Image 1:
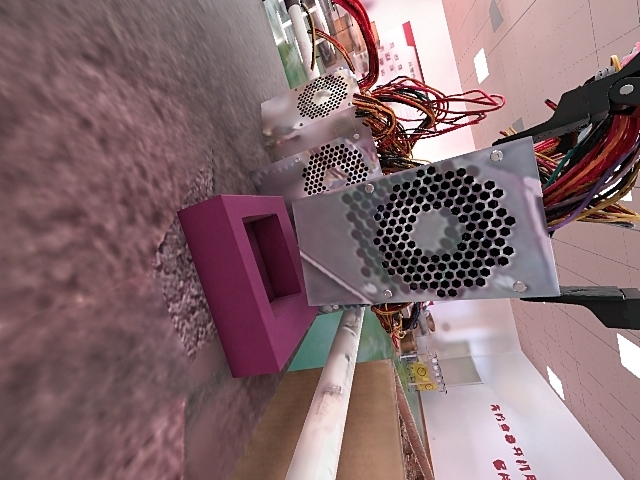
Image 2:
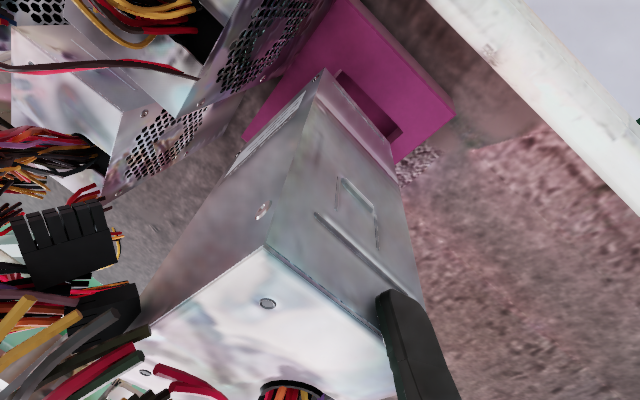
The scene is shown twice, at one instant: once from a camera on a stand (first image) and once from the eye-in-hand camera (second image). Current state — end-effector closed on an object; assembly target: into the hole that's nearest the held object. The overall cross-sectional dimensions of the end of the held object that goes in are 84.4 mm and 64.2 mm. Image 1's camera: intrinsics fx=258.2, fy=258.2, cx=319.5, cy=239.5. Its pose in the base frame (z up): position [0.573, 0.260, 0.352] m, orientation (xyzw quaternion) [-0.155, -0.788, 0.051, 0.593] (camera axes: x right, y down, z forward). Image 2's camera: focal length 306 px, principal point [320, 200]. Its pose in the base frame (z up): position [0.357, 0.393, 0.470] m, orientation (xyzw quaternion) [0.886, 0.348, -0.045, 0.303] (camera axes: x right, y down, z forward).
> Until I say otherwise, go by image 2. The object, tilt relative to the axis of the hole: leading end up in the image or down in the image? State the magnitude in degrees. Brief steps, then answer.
Leading end at [311, 146]
50 mm back along its center line: [301, 186]
If it were straight, that would be at [283, 179]
The difference has a component of 5.1 px down in the image
At about 1.59 px/mm, that's 5.1 / 1.59 = 3.2 mm
Its rear end leans asin(3.2 / 50) = 4° that way, so its leading end points up in the image
Final answer: Up, 4 degrees

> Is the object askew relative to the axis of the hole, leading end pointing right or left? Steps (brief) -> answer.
Leading end at [311, 146]
50 mm back along its center line: [301, 186]
If it were straight, that would be at [283, 179]
The difference has a component of 17.3 px right
At about 1.71 px/mm, that's 17.3 / 1.71 = 10.1 mm
Its rear end leans asin(10.1 / 50) = 12° that way, so its leading end points left
Final answer: Left

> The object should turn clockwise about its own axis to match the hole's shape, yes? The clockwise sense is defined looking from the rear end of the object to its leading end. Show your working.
Across its leading end, its midline runs from [277, 112] to [342, 177]
Matched to the hole, that would run from [273, 117] to [346, 173]
So it's rolled about 7° clockwise
Final answer: No

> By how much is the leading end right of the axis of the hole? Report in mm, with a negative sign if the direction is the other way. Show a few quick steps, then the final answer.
Leading end at [311, 146], hole at [334, 139]
Gap along the axis ≈ 37.8 mm
Pushed straight in, it lands at [326, 129]
Its miss has a component of 8.4 px left
Scale that way ≈ 1.23 px/mm
Offset = 8.4 / 1.23 = 6.8 mm
Final answer: -6.8

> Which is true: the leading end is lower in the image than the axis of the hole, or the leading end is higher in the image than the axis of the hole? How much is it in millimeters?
Higher, 8.0 mm

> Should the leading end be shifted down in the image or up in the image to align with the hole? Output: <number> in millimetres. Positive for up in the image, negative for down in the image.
-8.0
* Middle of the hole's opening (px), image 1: [276, 260]
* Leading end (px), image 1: [318, 249]
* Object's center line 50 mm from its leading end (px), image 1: [373, 240]
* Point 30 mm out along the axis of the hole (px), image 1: [306, 252]
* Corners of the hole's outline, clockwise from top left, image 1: [241, 217], [276, 212], [302, 292], [275, 321]
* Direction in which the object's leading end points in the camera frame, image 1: [-0.87, 0.15, 0.47]
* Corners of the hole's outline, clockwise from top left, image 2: [340, 67], [404, 131], [330, 196], [275, 146]
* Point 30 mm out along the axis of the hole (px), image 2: [324, 154]
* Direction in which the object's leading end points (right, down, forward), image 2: [0.09, -0.58, 0.81]
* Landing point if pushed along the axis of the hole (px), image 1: [281, 259]
